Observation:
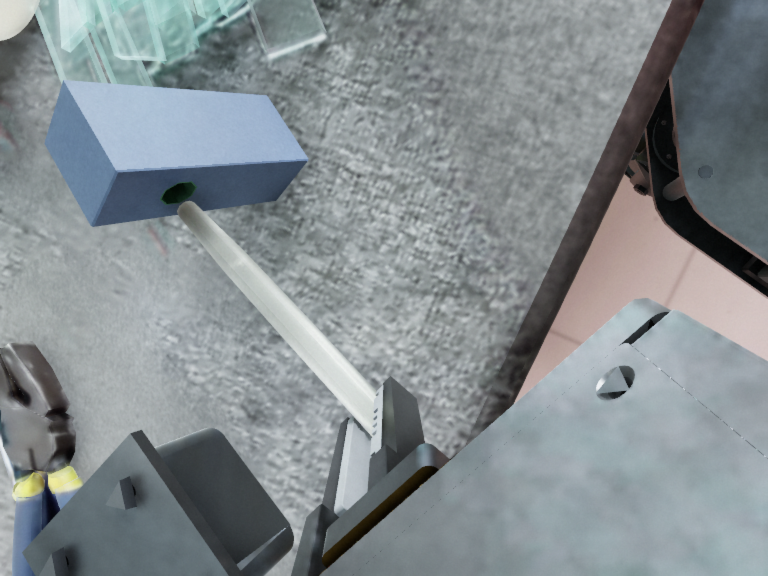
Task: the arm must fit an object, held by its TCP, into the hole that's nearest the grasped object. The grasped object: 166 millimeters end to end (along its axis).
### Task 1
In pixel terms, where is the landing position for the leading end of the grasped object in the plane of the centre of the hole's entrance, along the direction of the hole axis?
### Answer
(183, 204)
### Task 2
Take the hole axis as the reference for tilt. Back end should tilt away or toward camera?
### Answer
away
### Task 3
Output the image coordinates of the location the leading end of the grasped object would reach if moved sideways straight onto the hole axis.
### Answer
(180, 195)
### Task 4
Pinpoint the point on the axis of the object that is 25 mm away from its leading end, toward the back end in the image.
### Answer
(231, 257)
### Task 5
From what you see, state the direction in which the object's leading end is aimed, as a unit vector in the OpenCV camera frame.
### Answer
[-0.69, -0.71, 0.14]
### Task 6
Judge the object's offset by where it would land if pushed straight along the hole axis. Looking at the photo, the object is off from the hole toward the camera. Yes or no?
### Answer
No
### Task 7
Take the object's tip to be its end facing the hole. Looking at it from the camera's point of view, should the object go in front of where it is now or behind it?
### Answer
front
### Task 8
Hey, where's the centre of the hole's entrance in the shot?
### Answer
(178, 193)
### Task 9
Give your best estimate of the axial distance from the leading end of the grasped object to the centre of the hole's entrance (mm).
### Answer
1.1
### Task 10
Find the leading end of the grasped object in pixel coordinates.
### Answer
(184, 207)
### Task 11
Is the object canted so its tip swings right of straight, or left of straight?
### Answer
Left
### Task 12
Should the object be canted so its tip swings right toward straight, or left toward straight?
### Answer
Right
